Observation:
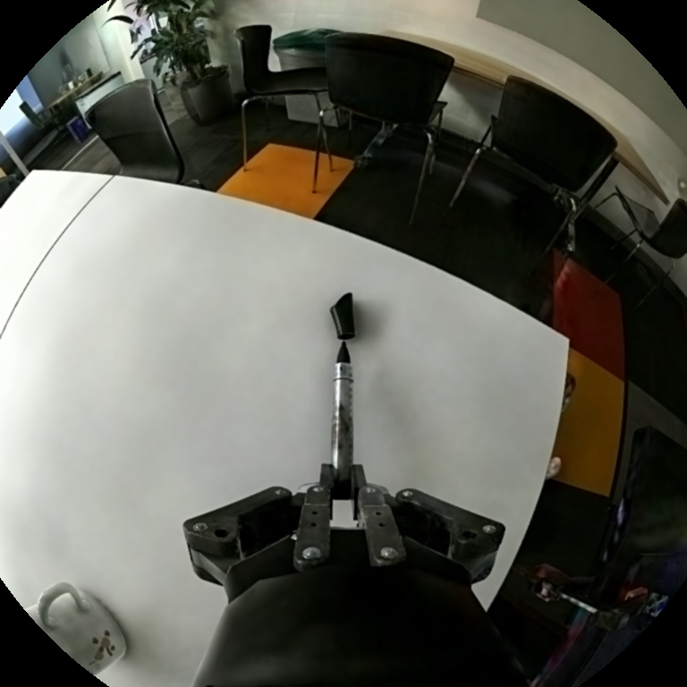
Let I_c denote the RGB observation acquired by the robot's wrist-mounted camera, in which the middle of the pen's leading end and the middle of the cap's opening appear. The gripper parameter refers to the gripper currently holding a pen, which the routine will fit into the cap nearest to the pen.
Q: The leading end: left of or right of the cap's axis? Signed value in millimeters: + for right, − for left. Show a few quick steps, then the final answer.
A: Leading end at [343, 341], cap at [346, 336]
Gap along the axis ≈ 6.2 mm
Pushed straight in, it lands at [342, 333]
Its miss has a component of 3.4 px left
Scale that way ≈ 1.22 px/mm
Offset = 3.4 / 1.22 = 2.8 mm
So: -2.8

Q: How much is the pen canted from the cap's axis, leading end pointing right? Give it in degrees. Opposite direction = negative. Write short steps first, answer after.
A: Leading end at [343, 341]
50 mm back along its center line: [342, 399]
If it were straight, that would be at [351, 403]
The difference has a component of 7.4 px left
At about 1.36 px/mm, that's 7.4 / 1.36 = 5.4 mm
Its back end leans asin(5.4 / 50) = 6° that way, so its leading end points right
So: 6

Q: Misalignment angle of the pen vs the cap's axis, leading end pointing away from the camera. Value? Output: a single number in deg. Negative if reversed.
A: 13
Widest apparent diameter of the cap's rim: 16 px
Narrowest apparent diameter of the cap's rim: 6 px
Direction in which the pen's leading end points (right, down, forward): [0.01, -0.85, 0.53]
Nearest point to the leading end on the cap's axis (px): [347, 343]
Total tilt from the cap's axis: 15 deg
